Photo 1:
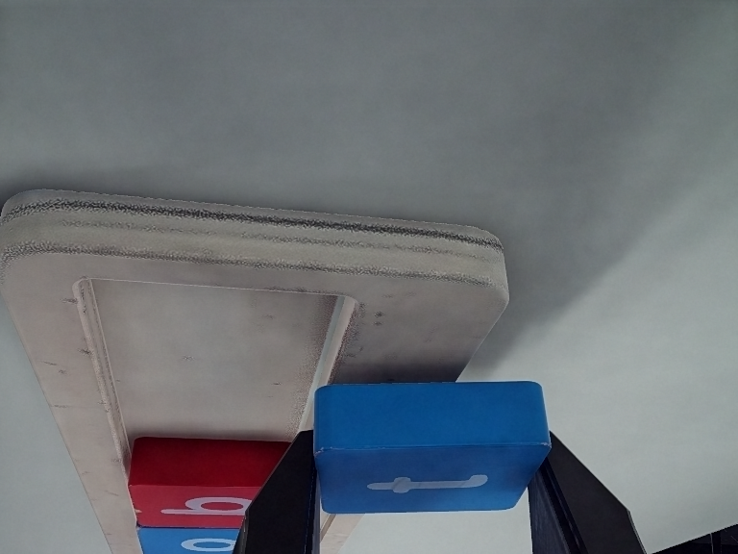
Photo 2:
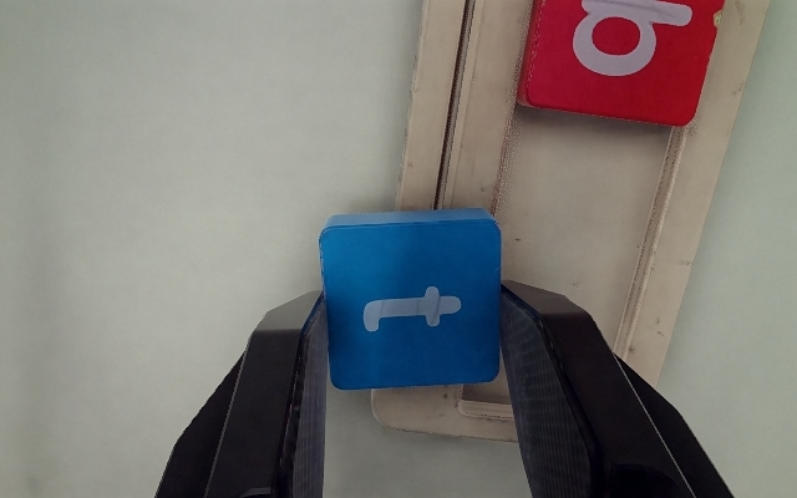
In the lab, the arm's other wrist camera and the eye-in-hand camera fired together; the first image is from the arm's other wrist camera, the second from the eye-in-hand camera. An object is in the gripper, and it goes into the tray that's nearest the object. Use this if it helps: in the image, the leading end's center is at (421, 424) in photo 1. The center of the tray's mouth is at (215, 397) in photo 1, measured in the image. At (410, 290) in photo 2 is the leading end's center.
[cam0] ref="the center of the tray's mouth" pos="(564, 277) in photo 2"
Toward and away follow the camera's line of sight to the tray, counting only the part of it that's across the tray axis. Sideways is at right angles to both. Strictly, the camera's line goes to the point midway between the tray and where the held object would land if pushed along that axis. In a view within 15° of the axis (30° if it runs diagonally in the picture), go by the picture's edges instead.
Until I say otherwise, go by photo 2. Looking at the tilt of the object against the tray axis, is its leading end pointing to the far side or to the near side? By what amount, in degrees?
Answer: 0 deg
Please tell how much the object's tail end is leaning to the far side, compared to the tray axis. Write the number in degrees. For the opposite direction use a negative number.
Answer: 0
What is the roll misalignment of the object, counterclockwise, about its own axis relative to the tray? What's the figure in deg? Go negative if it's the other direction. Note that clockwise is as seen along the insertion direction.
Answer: 10
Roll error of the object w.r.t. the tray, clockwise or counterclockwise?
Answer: Counterclockwise
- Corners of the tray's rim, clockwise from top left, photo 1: (73, 278), (358, 297), (299, 468), (122, 463)
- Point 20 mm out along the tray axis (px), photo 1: (205, 528)
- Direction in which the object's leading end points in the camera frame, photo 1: [-0.03, -0.85, 0.53]
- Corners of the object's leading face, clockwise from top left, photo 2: (322, 214), (492, 206), (490, 359), (335, 367)
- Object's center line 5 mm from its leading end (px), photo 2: (411, 299)
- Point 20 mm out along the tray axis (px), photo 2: (601, 316)
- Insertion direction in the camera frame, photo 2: [-0.02, -0.28, 0.96]
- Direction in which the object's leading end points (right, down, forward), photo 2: [-0.03, -0.29, 0.96]
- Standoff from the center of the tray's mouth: 5 mm
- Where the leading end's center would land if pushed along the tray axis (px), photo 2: (409, 281)
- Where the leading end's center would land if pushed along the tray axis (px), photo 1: (419, 394)
